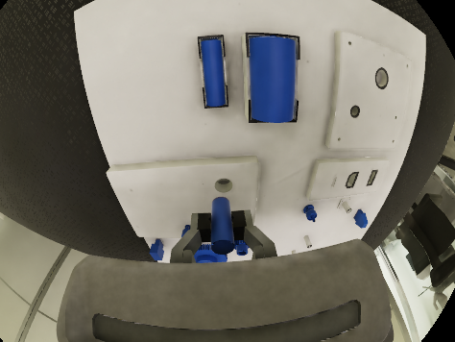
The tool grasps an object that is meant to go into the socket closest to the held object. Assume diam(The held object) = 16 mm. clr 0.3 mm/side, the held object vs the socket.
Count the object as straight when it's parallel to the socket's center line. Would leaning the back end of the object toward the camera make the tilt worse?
Yes
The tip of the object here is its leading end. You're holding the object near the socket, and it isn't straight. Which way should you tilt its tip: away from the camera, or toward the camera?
toward
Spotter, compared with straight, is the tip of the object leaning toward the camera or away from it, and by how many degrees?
Away from the camera, 6°
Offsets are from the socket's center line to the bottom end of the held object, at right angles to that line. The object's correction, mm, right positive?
3.0 mm
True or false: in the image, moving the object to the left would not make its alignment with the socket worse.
False
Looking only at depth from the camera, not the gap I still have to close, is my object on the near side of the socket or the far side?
It's on the far side.
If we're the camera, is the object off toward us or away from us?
away from us
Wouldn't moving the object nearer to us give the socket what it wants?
Yes
